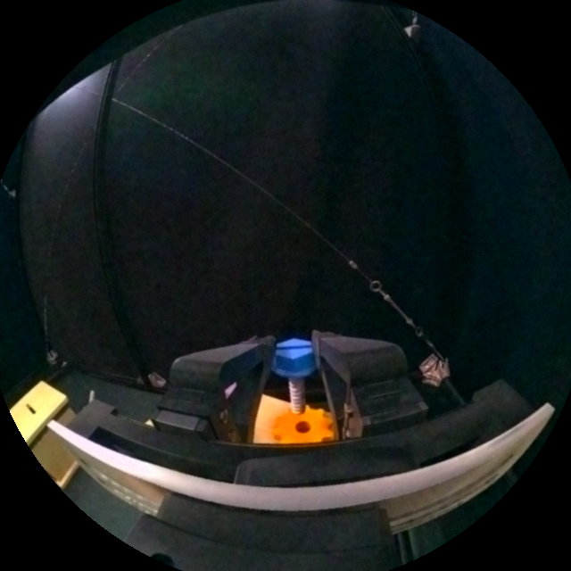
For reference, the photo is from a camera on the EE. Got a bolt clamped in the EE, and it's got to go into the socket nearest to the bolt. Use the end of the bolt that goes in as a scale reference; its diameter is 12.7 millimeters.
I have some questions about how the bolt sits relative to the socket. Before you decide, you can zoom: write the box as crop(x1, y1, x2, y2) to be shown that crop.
crop(250, 350, 360, 460)
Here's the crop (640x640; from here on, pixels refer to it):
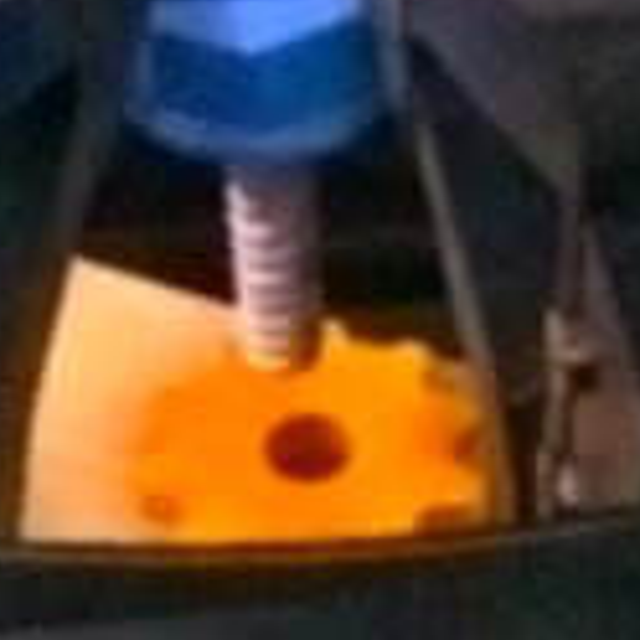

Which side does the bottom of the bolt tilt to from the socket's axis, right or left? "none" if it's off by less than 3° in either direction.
none

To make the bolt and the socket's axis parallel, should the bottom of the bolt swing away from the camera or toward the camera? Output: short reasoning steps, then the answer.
If it were straight, the bolt would be seen about 39° from end-on
It's seen about 44° from end-on
Its rear end leans 44 - 39 = 5° away from the camera, so its bottom points toward the camera
So: Away

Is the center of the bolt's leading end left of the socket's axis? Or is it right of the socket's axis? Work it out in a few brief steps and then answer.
Bottom at (284, 349), socket at (308, 446)
Gap along the axis ≈ 25.1 mm
Pushed straight in, it lands at (296, 447)
Its miss has a component of 12.6 px left
Scale that way ≈ 6.7 px/mm
Offset = 12.6 / 6.7 = 1.9 mm
So: Left

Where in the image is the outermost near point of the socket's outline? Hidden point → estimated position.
(312, 481)

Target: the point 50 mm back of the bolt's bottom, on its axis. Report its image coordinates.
(262, 54)

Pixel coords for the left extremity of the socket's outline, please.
(263, 451)

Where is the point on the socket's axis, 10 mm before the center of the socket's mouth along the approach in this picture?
(305, 410)

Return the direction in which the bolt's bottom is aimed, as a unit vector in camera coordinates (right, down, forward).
[0.08, 0.98, 0.20]

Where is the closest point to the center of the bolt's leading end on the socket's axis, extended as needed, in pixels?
(298, 348)
